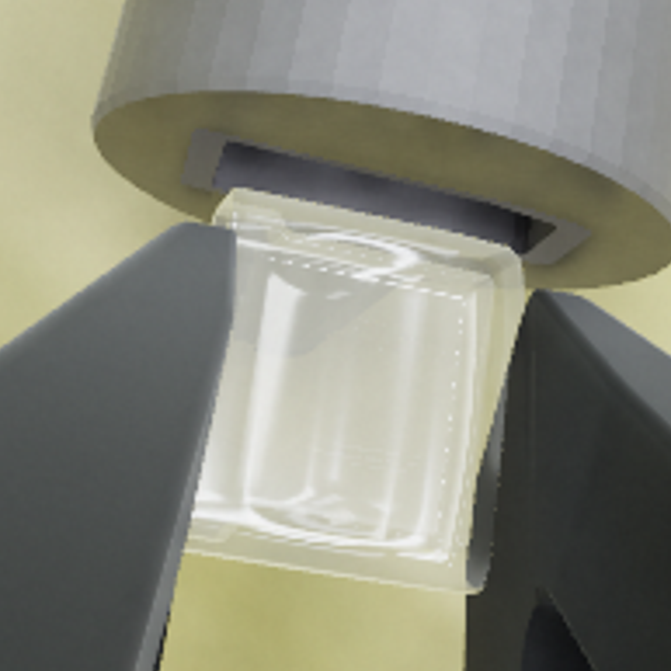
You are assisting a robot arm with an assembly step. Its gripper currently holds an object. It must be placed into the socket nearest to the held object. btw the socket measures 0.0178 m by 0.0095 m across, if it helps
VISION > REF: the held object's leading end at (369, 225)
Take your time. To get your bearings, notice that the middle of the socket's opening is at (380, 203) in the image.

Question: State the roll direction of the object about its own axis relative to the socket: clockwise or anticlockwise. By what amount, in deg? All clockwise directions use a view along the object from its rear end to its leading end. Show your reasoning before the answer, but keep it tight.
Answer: Across its leading end, its midline runs from (224, 196) to (509, 253)
Matched to the socket, that would run from (222, 198) to (513, 251)
So it's rolled about 5° clockwise
=> Clockwise, 5°

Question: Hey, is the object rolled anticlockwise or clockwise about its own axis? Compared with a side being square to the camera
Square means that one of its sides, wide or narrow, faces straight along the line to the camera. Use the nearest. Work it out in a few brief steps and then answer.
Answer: Across its leading end, its midline runs from (224, 196) to (509, 253)
Square to the camera, that would run from (222, 203) to (517, 246)
So it's rolled about 13° clockwise
=> Clockwise

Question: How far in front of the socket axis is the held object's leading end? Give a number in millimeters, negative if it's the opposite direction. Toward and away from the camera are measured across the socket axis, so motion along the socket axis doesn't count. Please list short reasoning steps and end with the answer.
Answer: Leading end at (369, 225), socket at (380, 203)
Gap along the axis ≈ 1.7 mm
Pushed straight in, it lands at (374, 194)
Its miss has a component of 8.0 px toward the viewer
Scale that way ≈ 5.16 px/mm
Offset = 8.0 / 5.16 = 1.6 mm
=> 1.6

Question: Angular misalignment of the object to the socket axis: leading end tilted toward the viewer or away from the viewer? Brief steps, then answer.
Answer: If it were straight, the object would be seen about 75° from end-on
It's seen about 77° from end-on
Its rear end leans 77 - 75 = 2° away from the viewer, so its leading end points toward the viewer
=> Toward

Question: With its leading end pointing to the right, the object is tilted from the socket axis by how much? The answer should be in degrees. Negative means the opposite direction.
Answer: -3

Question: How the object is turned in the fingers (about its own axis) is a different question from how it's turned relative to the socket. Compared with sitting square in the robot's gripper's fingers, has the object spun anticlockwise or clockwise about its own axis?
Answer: Clockwise

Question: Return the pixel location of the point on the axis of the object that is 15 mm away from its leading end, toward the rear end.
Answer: (327, 534)

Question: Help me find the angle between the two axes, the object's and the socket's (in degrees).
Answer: 3°
